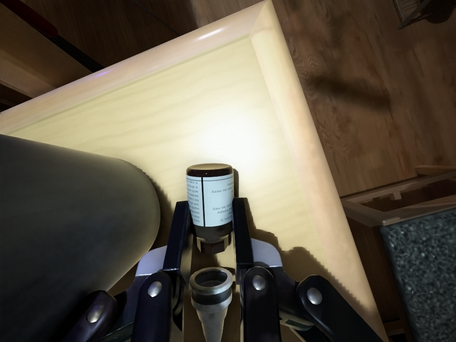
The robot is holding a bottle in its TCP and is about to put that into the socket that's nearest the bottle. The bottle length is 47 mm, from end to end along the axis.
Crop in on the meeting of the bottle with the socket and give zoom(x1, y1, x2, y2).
zoom(100, 120, 290, 310)
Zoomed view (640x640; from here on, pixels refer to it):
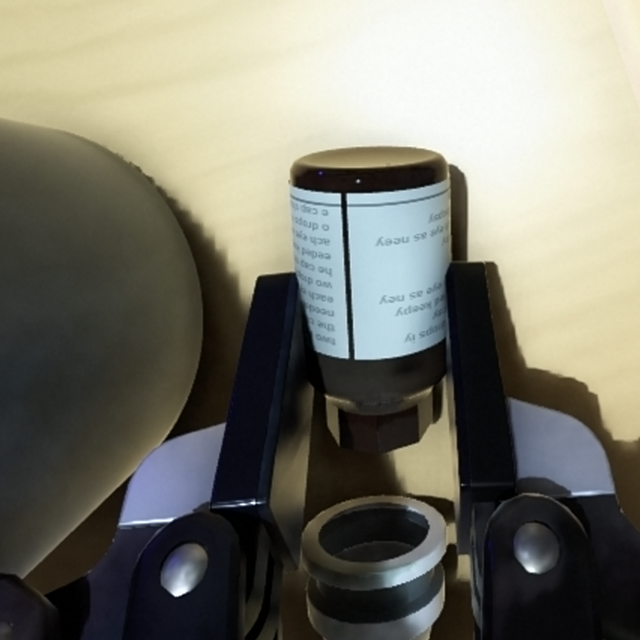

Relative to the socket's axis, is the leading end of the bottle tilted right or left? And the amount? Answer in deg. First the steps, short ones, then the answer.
Leading end at [380, 422]
30 mm back along its center line: [373, 258]
If it were straight, that would be at [373, 251]
The difference has a component of 0.7 px left
At about 5.89 px/mm, that's 0.7 / 5.89 = 0.1 mm
Its tail end leans asin(0.1 / 30) = 0° that way
Answer: 0 degrees

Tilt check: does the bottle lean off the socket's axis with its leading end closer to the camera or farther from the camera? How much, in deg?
Farther, 11 degrees

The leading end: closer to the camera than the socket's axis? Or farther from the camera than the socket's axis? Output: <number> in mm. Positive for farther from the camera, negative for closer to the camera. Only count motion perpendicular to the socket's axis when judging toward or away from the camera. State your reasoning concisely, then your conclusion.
Leading end at [380, 422], socket at [374, 530]
Gap along the axis ≈ 17.0 mm
Pushed straight in, it lands at [384, 520]
Its miss has a component of 8.3 px farther from the camera
Scale that way ≈ 3.07 px/mm
Offset = 8.3 / 3.07 = 2.7 mm
Answer: 2.7
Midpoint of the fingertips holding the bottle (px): [376, 300]
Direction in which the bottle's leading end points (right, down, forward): [0.03, 0.98, 0.18]
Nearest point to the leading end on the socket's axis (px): [369, 429]
